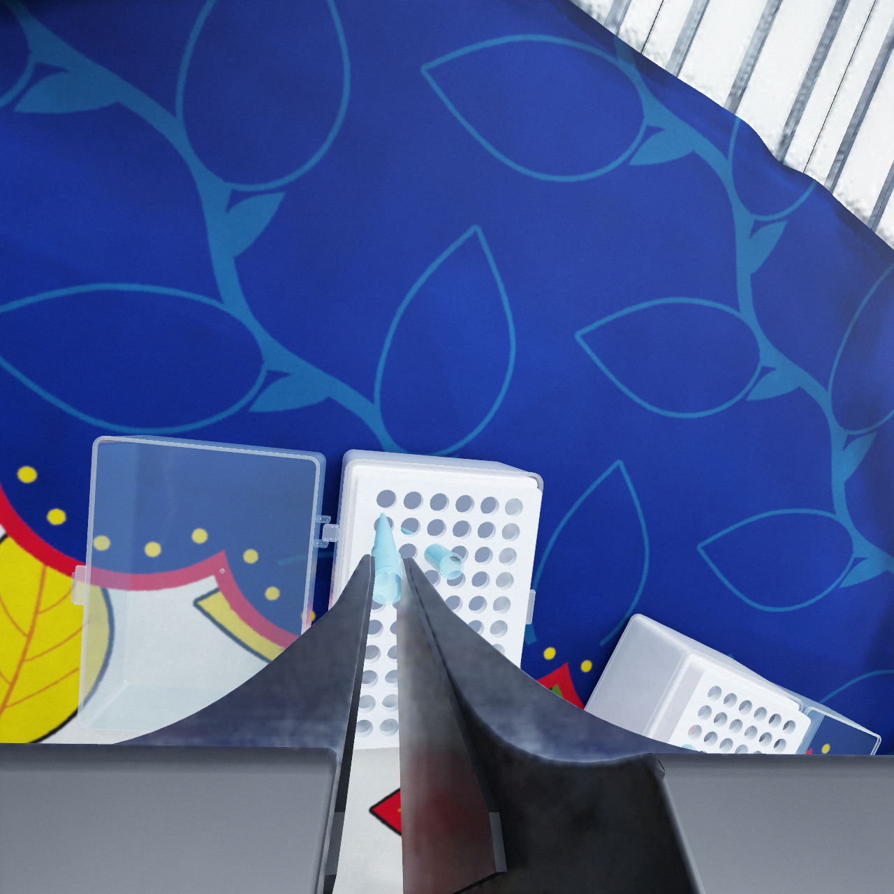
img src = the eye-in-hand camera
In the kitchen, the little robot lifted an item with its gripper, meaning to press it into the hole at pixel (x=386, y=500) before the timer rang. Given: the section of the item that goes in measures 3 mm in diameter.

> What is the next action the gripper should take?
Swing the item's tail end 6 degrees to the right, pivoting on its leading end. Shift the item 1.8 mm to the right and 5.2 mm toward the top of the picture. Then guide it straight in.
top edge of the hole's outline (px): (386,489)
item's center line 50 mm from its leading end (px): (385,557)
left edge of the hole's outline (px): (376,500)
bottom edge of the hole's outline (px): (386,509)
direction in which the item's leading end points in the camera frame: [-0.14, -0.12, 0.98]
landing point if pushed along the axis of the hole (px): (382,513)
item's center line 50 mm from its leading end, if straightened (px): (402,554)
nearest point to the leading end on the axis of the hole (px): (387,500)
